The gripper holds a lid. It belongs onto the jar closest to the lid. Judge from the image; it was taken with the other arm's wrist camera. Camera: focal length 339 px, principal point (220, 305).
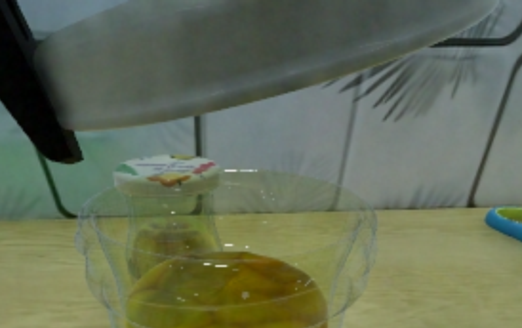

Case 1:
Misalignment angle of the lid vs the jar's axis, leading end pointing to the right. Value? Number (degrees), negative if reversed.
13

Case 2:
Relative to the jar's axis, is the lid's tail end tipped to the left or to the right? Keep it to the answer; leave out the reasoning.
Left

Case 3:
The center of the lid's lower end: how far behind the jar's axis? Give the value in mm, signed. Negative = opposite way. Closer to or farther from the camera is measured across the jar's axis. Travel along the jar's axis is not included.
-0.4

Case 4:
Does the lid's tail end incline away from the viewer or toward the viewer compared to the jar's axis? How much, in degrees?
Toward, 6°

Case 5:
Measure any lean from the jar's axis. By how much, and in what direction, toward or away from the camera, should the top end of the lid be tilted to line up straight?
6° away from the camera
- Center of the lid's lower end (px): (250, 62)
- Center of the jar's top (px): (226, 197)
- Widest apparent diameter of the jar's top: 303 px
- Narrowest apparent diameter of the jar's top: 102 px
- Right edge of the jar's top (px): (372, 200)
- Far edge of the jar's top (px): (229, 163)
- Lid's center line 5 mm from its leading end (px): (244, 20)
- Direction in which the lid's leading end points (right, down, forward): [0.23, 0.74, 0.63]
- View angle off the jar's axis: 72°
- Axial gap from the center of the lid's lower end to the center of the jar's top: 20.7 mm
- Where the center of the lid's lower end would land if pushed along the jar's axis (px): (244, 198)
